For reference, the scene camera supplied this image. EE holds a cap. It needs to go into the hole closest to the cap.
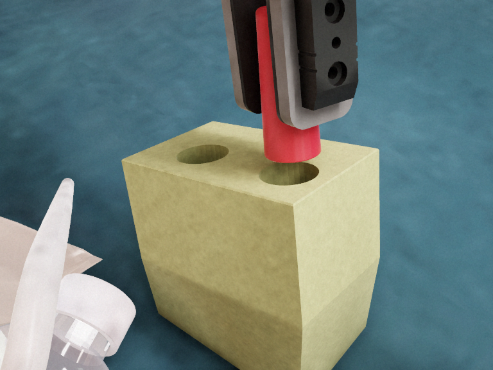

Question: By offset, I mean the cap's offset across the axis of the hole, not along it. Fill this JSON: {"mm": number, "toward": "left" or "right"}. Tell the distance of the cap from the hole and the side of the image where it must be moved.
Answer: {"mm": 2, "toward": "left"}
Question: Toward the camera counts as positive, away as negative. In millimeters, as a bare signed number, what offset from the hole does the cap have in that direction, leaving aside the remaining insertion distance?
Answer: -4
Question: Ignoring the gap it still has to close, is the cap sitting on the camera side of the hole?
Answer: No
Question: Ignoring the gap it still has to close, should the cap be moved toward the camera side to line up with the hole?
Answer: Yes
